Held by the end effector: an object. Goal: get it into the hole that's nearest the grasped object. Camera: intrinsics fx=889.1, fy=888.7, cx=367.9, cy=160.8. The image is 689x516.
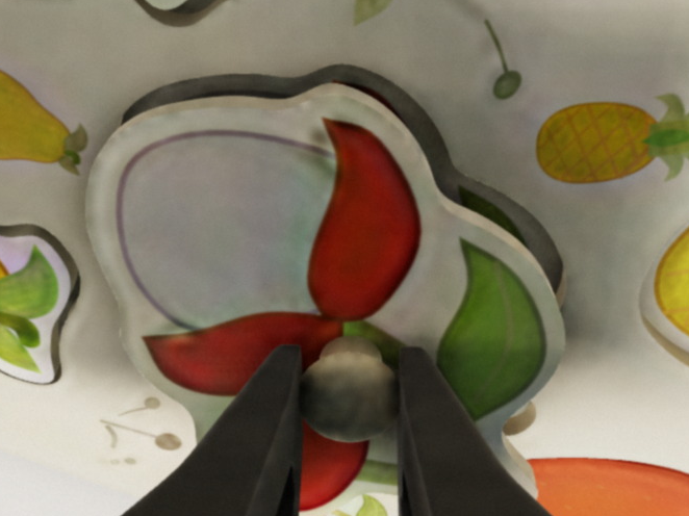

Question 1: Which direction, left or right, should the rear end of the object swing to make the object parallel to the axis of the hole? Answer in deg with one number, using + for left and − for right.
1
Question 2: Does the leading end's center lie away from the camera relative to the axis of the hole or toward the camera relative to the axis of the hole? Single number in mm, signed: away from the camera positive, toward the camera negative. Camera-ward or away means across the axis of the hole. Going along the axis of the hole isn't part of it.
0
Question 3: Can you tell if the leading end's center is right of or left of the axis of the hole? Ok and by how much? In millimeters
1 mm left
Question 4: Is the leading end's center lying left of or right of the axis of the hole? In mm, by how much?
1 mm left
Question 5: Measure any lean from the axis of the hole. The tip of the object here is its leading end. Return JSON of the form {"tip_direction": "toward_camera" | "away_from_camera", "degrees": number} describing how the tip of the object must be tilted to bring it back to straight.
{"tip_direction": "toward_camera", "degrees": 10}
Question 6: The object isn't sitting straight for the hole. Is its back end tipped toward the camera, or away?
Toward
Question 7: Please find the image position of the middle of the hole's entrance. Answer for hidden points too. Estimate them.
(351, 281)
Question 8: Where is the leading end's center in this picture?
(342, 322)
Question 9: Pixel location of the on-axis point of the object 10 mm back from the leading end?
(340, 369)
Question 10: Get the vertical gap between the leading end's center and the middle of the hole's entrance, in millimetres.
9
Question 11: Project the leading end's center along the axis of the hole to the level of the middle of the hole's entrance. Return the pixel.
(346, 279)
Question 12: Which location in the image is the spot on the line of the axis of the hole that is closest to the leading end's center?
(348, 324)
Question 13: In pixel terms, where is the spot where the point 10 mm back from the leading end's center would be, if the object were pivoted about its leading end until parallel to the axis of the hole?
(338, 379)
